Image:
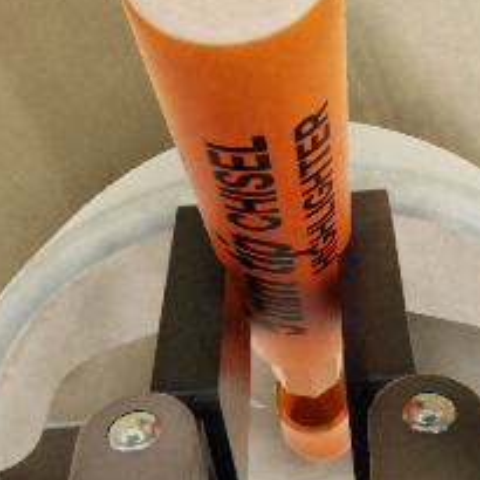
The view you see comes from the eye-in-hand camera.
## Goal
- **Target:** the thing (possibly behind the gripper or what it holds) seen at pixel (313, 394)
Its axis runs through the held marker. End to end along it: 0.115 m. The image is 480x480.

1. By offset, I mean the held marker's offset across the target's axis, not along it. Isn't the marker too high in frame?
No
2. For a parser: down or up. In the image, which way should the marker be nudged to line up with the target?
up
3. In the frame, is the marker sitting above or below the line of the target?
Below
